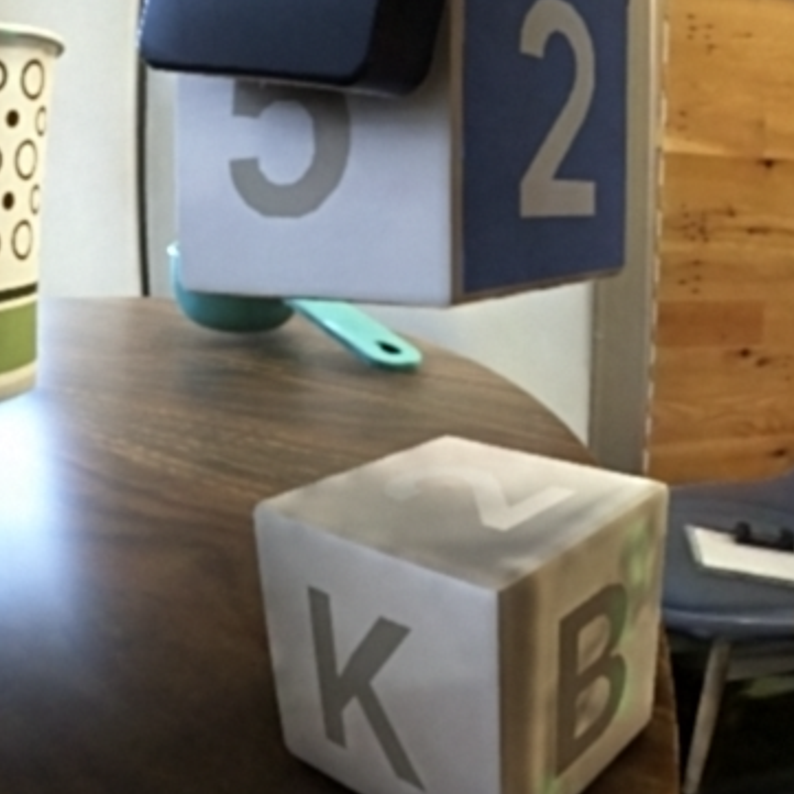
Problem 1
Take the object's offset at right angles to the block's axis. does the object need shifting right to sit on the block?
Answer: yes
